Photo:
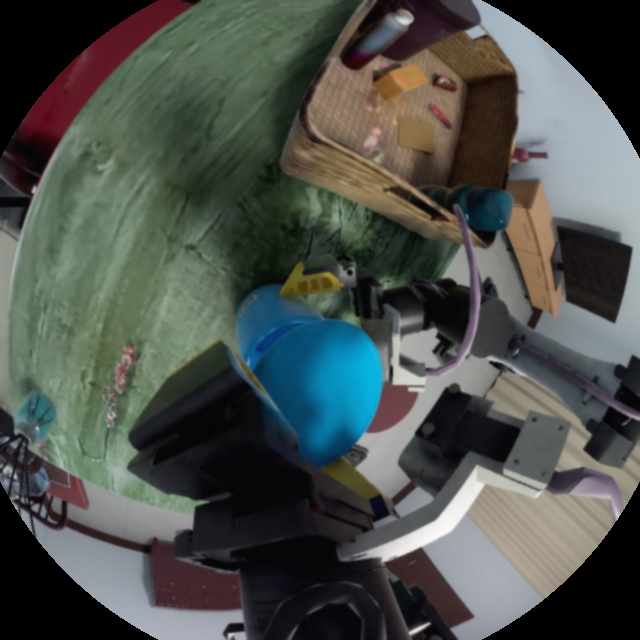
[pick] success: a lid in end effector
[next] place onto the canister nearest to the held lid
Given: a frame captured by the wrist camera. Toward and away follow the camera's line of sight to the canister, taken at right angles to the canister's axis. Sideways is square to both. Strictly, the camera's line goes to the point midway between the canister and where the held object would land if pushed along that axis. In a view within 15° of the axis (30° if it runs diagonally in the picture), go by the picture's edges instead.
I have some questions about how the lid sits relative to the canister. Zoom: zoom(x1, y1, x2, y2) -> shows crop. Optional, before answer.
zoom(210, 180, 570, 540)
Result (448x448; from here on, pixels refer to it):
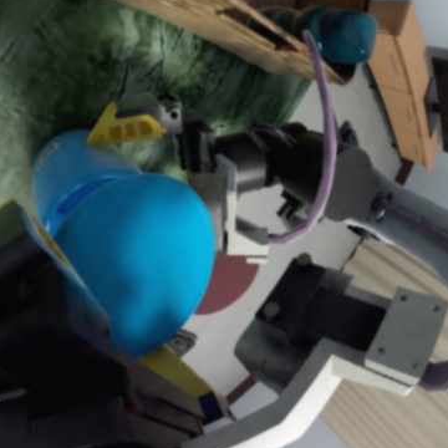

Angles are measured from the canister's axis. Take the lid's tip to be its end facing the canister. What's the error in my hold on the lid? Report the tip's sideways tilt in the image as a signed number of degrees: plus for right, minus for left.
-18.3°

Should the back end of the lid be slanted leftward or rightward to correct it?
It should be slanted leftward.

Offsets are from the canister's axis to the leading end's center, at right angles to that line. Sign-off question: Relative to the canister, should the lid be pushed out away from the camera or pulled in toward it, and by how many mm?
Out away from the camera, 20.1 mm

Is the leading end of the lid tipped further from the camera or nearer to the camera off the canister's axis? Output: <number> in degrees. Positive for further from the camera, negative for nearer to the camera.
6.2
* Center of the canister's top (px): [108, 233]
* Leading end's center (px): [138, 275]
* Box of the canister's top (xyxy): [45, 174, 166, 281]
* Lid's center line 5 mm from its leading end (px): [144, 278]
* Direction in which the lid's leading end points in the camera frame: [-0.57, -0.12, 0.81]
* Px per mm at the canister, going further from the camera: 1.1
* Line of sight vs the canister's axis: 36.4°
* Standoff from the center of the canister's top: 69.5 mm
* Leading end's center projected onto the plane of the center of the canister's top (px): [102, 209]
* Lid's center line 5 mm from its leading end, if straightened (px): [142, 281]
